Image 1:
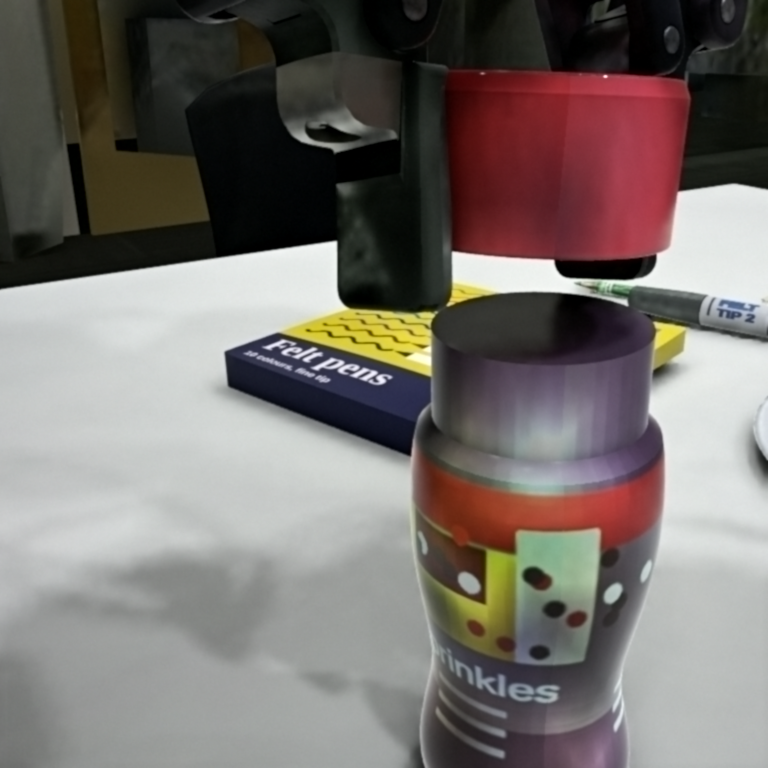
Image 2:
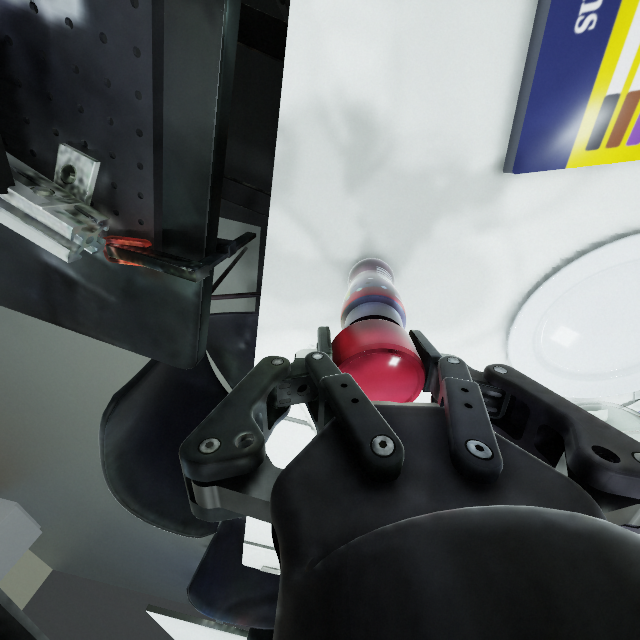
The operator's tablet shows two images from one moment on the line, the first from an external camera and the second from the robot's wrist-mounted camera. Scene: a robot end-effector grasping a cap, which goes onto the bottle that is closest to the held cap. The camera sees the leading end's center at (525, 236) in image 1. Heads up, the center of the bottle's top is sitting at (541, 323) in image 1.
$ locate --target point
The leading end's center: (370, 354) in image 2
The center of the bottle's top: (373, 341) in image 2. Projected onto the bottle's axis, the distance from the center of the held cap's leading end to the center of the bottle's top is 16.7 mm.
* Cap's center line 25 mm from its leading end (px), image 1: (537, 90)
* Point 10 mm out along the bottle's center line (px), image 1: (544, 271)
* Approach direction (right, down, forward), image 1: [0.02, 0.93, 0.38]
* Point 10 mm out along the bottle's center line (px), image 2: (374, 350)
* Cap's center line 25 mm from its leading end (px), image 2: (375, 382)
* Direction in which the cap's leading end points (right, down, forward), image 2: [0.04, -0.50, 0.87]
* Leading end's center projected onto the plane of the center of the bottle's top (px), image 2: (369, 338)
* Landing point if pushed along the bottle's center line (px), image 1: (522, 324)
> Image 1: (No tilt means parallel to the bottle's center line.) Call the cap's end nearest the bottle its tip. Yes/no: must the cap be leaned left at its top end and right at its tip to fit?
yes
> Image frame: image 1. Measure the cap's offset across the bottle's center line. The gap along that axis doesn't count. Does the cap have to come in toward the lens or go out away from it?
out
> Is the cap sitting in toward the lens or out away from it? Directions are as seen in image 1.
in
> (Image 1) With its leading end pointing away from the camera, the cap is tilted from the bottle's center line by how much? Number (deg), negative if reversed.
-5
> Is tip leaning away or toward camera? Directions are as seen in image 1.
toward
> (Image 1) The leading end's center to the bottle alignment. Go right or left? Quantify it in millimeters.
Right, 3.7 mm
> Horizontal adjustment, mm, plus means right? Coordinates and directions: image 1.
3.7 mm
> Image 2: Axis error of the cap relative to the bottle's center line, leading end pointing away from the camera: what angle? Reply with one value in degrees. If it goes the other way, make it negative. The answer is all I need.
1
